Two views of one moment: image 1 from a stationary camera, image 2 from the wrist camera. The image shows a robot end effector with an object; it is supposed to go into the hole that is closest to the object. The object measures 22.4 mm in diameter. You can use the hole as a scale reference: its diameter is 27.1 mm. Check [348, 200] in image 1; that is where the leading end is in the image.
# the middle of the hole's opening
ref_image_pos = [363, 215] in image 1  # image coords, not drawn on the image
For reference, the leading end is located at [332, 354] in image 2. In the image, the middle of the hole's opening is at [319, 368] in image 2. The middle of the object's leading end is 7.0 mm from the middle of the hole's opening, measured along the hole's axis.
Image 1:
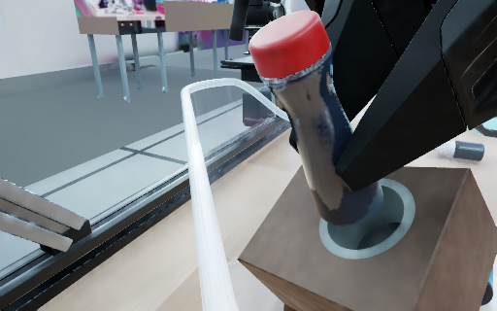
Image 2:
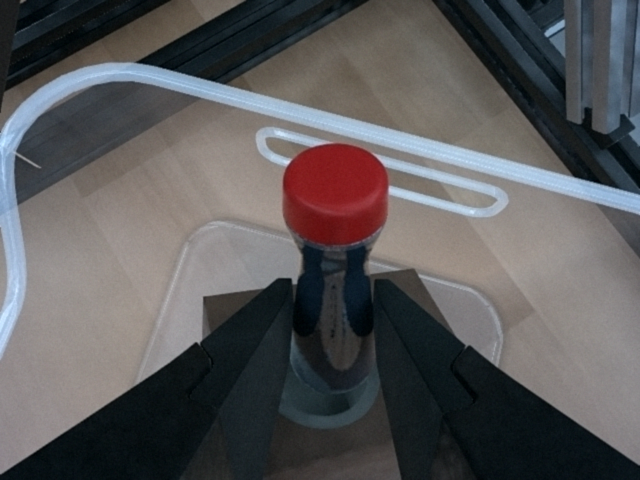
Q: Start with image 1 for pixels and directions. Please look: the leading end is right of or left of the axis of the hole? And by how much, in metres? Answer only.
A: 0.0010 m left
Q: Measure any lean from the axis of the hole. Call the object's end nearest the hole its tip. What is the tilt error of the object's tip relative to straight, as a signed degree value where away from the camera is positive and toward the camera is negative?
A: +8°
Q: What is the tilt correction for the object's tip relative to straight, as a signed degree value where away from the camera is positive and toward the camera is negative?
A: -8°
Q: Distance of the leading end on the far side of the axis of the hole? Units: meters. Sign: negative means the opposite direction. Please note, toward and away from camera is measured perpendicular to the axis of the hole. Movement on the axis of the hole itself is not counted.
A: +0.0022
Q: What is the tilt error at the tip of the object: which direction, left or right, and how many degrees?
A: Left, 10°
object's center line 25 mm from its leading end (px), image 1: [327, 146]
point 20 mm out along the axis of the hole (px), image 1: [335, 176]
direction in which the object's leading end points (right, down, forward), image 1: [0.42, 0.71, 0.56]
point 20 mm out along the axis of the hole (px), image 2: [333, 323]
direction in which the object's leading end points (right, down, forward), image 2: [0.01, 0.65, 0.76]
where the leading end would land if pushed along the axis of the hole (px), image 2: [327, 369]
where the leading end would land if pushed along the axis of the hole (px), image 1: [358, 213]
